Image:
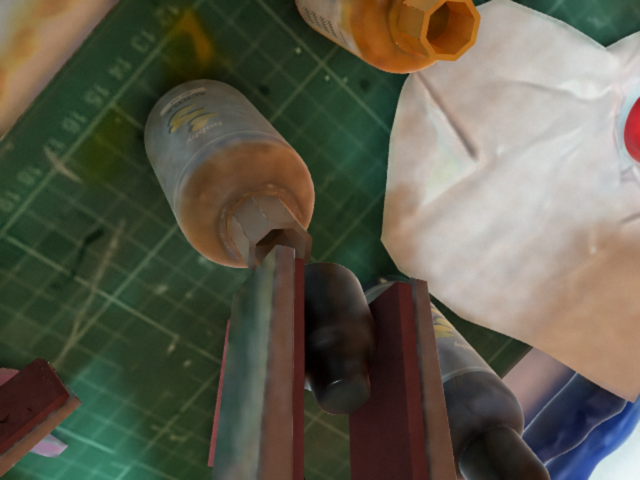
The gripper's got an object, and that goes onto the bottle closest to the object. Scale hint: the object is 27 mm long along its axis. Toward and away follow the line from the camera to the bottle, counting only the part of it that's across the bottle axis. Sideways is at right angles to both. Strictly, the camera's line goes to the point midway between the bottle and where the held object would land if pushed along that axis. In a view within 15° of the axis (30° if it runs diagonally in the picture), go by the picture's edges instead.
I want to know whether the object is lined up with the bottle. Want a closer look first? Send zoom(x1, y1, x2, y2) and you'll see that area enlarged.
zoom(160, 120, 480, 440)
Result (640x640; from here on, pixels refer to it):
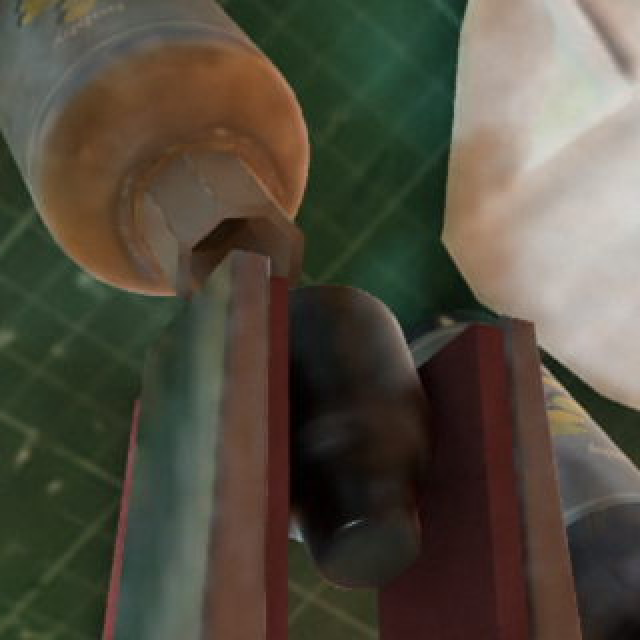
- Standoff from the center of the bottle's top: 12 mm
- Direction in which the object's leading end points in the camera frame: [-0.20, -0.58, 0.79]

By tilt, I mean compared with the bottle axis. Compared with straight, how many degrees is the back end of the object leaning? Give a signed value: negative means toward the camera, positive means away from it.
+3.1°

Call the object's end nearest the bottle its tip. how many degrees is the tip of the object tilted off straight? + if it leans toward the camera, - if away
+3.1°
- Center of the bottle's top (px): [240, 264]
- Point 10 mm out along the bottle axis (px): [271, 310]

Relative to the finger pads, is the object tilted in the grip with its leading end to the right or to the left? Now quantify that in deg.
Left, 0.4°

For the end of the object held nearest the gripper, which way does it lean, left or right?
left

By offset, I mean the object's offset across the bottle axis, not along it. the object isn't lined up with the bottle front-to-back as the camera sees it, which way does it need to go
forward, toward the camera

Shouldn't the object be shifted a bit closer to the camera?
Yes
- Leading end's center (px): [309, 357]
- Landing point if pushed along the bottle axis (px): [273, 302]
